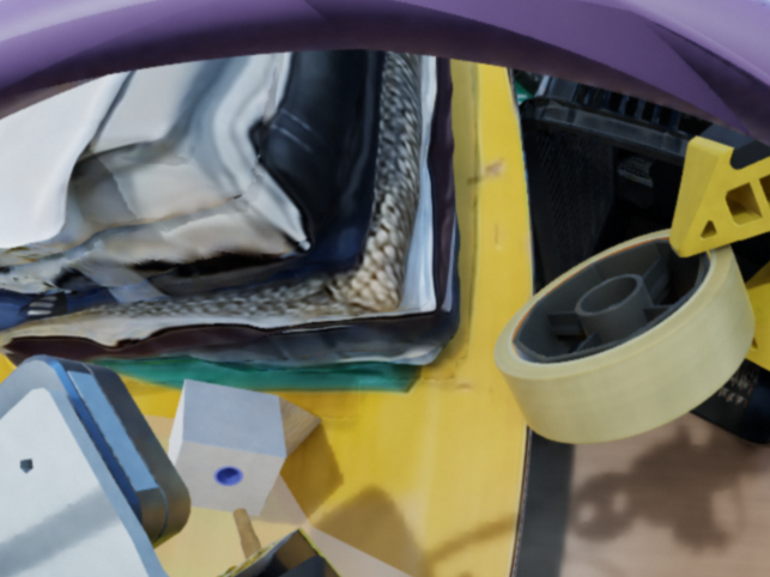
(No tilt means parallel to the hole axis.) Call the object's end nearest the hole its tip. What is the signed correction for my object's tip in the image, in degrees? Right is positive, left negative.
14°

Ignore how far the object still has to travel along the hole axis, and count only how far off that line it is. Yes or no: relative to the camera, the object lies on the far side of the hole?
No

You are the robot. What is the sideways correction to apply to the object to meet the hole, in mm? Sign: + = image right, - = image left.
-3.7 mm

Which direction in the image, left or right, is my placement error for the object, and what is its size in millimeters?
Right, 3.7 mm
